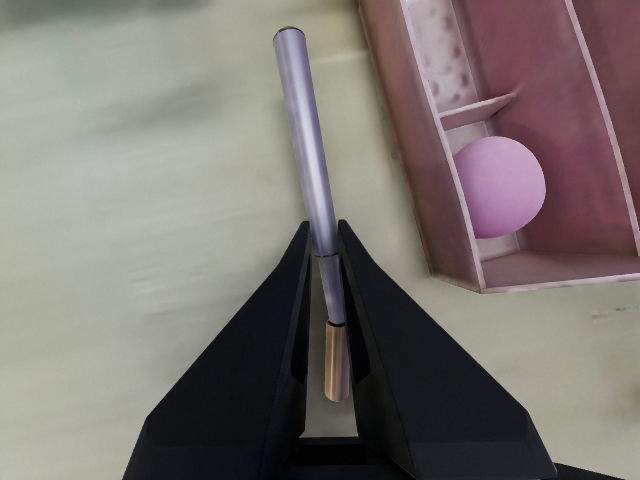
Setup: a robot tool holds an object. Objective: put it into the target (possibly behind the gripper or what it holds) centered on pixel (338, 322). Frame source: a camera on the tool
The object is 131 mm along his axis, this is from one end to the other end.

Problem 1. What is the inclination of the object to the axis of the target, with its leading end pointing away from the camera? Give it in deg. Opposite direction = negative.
13
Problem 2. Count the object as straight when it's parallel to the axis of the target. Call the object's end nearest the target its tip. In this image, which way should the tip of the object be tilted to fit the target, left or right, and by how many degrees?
Left, 10 degrees
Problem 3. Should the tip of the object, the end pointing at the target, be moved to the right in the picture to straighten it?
No
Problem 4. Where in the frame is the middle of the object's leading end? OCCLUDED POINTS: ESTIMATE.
[338, 318]
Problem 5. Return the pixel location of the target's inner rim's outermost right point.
[348, 323]
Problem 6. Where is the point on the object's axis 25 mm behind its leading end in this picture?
[330, 275]
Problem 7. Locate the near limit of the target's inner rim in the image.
[338, 326]
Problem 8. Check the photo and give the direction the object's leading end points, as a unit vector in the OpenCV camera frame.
[0.18, 0.96, 0.20]
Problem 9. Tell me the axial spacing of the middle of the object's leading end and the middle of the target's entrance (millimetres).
2.9
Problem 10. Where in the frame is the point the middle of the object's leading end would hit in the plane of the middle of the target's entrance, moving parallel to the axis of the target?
[338, 323]
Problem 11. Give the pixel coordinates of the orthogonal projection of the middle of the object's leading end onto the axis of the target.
[338, 317]
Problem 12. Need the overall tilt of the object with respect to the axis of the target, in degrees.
17
